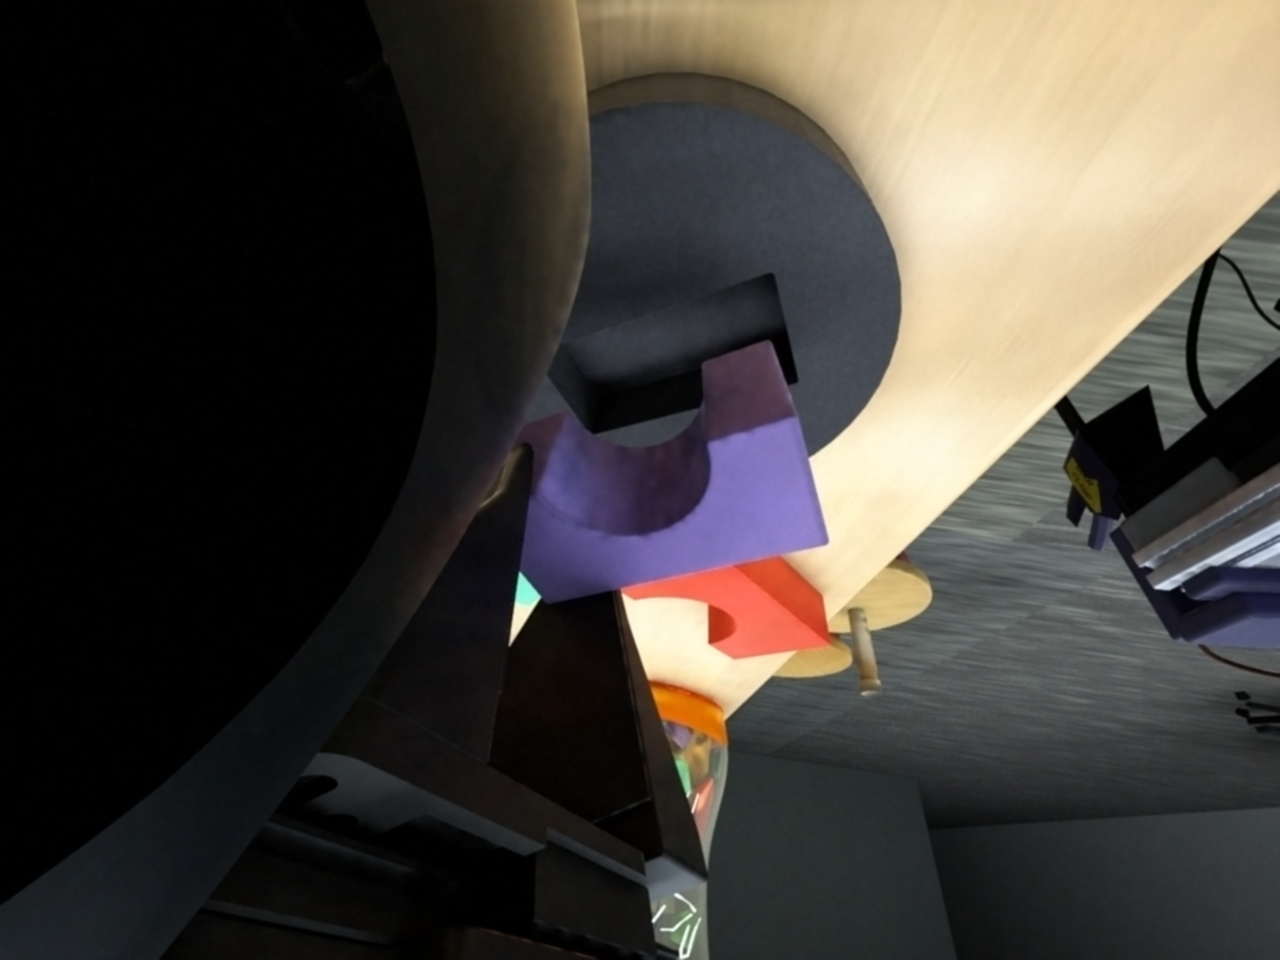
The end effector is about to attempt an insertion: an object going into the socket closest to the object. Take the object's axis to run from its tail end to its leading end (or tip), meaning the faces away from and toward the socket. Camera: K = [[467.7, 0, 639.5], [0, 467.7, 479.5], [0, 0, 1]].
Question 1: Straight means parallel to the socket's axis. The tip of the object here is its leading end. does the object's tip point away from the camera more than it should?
yes

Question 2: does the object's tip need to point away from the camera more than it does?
no

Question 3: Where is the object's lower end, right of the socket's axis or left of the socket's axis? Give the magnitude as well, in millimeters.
0.6 mm left

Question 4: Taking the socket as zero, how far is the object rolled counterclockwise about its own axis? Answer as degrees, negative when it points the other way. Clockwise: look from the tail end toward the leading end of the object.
0

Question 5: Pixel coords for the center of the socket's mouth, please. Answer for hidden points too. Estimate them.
(665, 368)

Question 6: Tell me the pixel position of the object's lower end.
(656, 439)

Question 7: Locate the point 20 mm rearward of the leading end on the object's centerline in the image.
(651, 482)

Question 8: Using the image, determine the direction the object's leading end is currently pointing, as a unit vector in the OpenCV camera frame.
[0.08, -0.62, 0.78]

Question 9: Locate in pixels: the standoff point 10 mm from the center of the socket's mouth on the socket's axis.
(663, 388)

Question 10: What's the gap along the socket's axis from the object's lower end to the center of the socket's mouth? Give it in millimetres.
32.4 mm

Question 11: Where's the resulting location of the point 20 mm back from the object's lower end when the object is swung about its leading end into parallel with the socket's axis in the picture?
(650, 494)

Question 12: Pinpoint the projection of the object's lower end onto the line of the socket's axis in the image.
(658, 439)
